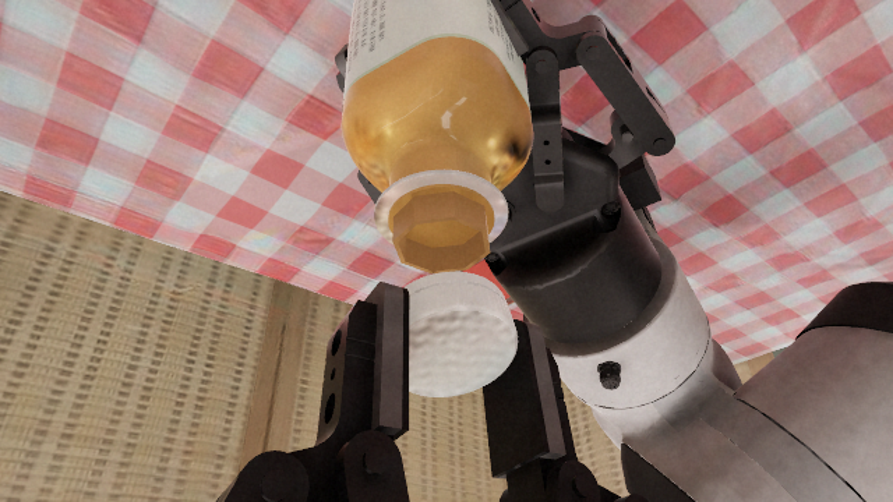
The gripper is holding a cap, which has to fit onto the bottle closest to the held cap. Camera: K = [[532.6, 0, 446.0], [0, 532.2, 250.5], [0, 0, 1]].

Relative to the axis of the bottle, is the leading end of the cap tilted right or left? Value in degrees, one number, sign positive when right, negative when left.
-9
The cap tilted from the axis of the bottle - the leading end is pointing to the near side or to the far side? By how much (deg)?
far side, 16°
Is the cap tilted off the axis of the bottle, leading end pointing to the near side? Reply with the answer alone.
no
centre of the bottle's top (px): (442, 247)
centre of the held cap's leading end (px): (444, 320)
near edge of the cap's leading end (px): (440, 272)
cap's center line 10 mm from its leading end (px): (451, 347)
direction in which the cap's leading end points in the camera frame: [-0.17, -0.61, 0.77]
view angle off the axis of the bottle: 54°
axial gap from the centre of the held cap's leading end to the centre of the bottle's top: 24.5 mm
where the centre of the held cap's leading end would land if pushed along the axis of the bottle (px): (442, 248)
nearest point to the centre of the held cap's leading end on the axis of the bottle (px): (444, 319)
